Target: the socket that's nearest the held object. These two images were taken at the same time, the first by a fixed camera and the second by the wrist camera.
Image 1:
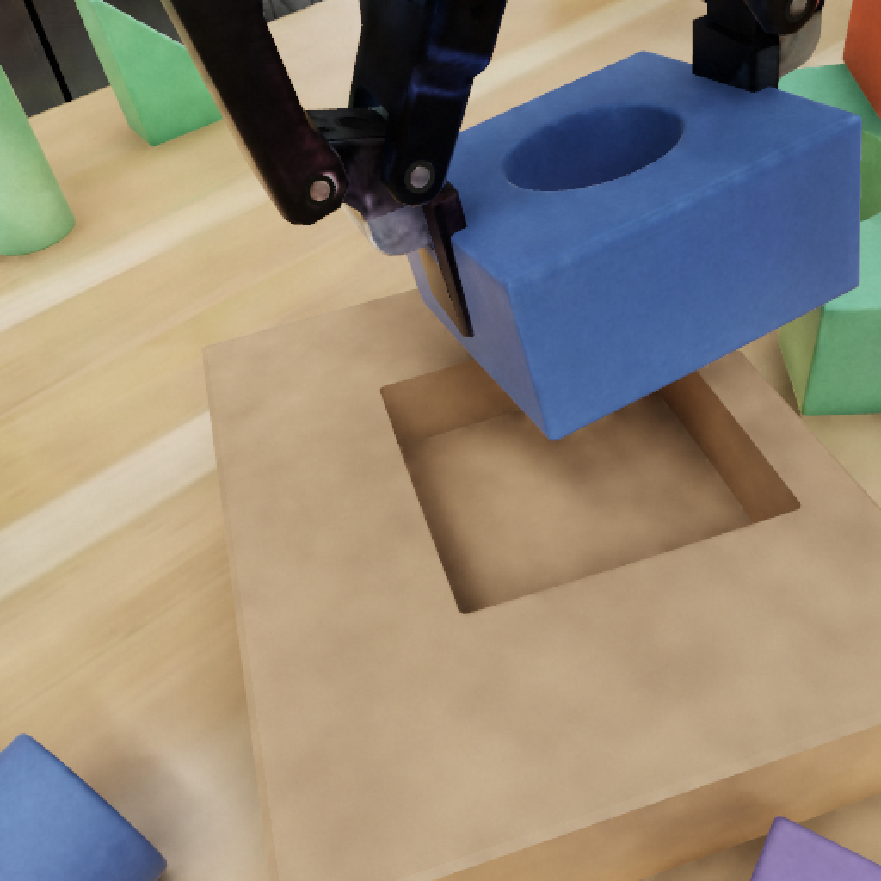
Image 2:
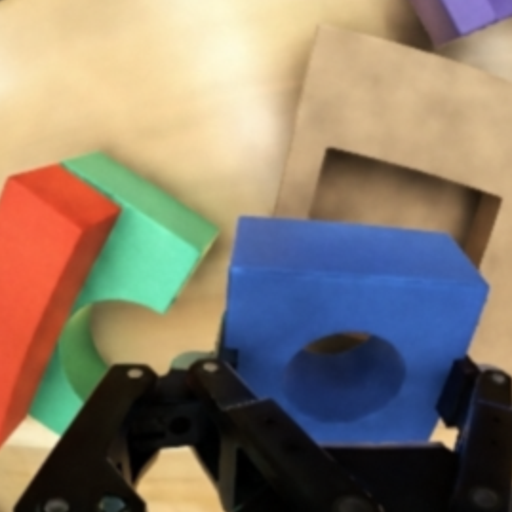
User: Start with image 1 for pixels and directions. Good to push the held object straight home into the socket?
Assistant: No. Tilt the held object's rear end 9 deg to the right and 4 deg toward the viewer, pivoting on its leading end. Turn it 8 deg clockwise, as seen from its rear end. Shift the held object 11.9 mm to the left and 26.4 mm toward the viewer. Then push it straight in.

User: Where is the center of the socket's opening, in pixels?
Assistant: [568, 440]

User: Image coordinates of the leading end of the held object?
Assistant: [616, 295]

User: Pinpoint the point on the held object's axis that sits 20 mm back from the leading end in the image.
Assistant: [601, 220]

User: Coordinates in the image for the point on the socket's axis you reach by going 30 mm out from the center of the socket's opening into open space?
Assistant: [563, 341]

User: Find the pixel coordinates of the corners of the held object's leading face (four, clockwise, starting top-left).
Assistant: [420, 301], [661, 186], [865, 286], [552, 447]

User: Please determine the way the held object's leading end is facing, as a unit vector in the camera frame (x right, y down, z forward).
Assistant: [0.29, 0.74, 0.61]

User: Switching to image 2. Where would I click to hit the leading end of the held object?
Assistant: [332, 314]

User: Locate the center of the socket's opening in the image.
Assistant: [392, 260]

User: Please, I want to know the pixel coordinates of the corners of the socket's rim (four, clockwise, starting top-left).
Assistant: [325, 145], [503, 196], [442, 357], [280, 320]

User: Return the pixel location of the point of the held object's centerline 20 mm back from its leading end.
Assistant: [339, 347]

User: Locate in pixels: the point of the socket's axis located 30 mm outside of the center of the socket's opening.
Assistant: [404, 288]

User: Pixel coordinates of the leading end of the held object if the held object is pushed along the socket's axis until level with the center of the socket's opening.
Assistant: [330, 291]

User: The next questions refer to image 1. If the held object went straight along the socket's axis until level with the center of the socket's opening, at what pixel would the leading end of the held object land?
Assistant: [615, 367]
